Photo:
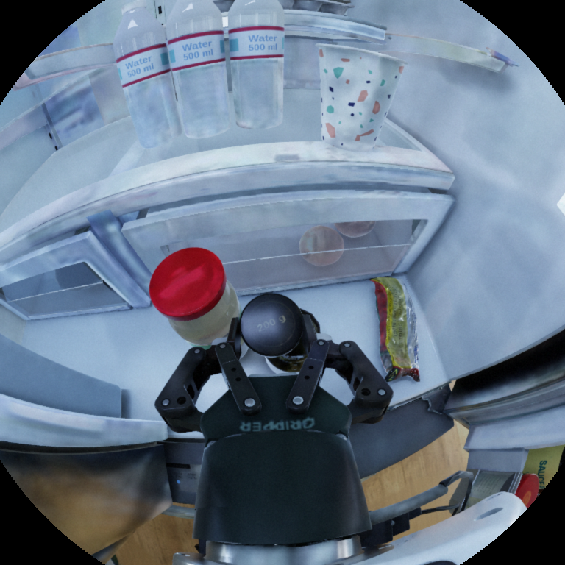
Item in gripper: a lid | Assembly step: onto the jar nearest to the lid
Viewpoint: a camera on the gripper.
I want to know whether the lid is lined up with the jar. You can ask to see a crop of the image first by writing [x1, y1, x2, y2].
[180, 250, 340, 410]
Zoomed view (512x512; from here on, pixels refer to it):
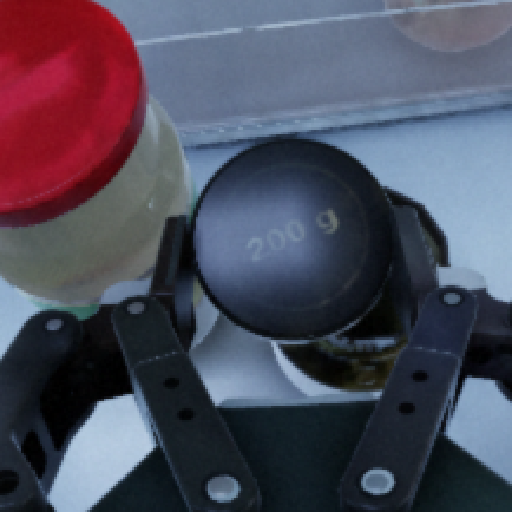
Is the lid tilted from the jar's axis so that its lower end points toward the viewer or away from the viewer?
Away
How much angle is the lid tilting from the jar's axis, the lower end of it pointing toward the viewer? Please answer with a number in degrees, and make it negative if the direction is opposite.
-10
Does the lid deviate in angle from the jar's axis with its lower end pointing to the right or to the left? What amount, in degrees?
1 deg left
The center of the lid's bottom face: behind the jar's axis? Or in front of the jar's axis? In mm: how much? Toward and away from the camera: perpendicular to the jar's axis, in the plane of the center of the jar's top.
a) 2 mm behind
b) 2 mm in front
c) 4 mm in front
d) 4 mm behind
b
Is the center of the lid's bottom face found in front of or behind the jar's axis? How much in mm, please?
2 mm in front
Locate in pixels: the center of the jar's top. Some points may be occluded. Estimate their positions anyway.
(368, 260)
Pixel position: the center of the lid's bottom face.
(293, 243)
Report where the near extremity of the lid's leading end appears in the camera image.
(287, 344)
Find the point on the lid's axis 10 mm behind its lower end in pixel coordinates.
(292, 236)
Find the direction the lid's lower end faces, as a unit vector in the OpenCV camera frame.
[-0.02, 0.37, 0.93]
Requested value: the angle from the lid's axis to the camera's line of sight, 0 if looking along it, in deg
11
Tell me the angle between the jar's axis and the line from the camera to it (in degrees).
20
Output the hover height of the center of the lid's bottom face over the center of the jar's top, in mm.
15
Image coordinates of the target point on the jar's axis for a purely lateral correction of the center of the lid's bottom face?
(371, 242)
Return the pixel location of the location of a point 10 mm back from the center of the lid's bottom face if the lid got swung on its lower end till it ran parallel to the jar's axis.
(292, 231)
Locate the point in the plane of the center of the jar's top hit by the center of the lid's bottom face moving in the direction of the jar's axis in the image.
(295, 261)
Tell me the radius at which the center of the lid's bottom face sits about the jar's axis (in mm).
23
